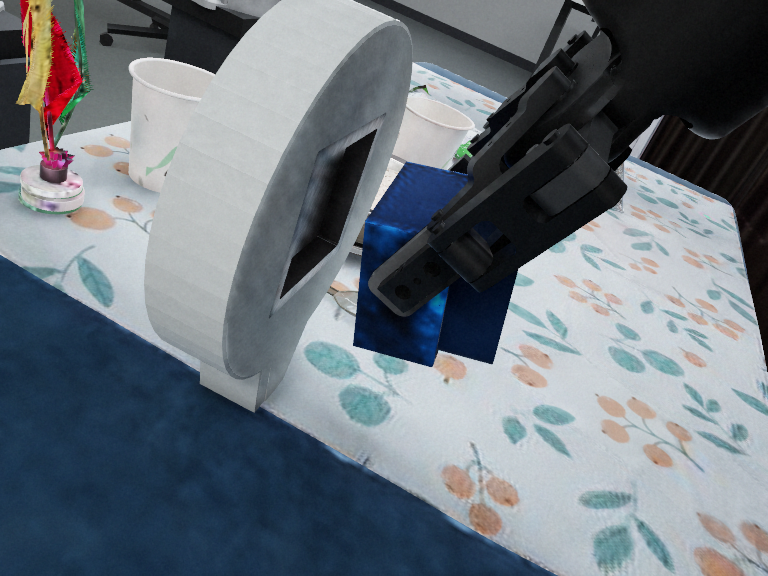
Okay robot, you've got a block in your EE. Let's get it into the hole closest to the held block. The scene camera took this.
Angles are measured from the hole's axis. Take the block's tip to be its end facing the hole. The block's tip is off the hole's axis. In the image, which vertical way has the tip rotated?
Down

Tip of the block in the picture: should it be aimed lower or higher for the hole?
higher

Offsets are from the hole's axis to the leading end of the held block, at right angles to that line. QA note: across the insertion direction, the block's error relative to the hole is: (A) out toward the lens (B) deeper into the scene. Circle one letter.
B

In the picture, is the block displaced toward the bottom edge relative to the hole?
Yes

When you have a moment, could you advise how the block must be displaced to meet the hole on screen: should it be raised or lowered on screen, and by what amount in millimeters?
Raised, 6.5 mm

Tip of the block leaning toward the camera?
No
